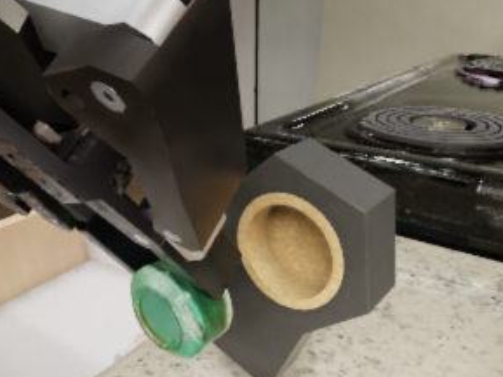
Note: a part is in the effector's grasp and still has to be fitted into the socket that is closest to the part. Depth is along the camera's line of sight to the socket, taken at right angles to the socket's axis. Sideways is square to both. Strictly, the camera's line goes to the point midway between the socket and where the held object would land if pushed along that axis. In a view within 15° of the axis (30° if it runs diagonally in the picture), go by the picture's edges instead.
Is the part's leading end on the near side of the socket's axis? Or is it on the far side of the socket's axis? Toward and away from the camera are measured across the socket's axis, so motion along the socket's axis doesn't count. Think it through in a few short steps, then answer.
Leading end at [197, 294], socket at [286, 254]
Gap along the axis ≈ 26.6 mm
Pushed straight in, it lands at [236, 267]
Its miss has a component of 48.5 px to the far side
Scale that way ≈ 1.65 px/mm
Offset = 48.5 / 1.65 = 29.4 mm
So: far side
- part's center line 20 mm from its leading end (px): [162, 316]
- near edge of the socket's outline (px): [322, 230]
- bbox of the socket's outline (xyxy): [246, 204, 332, 299]
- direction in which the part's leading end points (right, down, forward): [0.63, -0.45, 0.64]
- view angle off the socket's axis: 42°
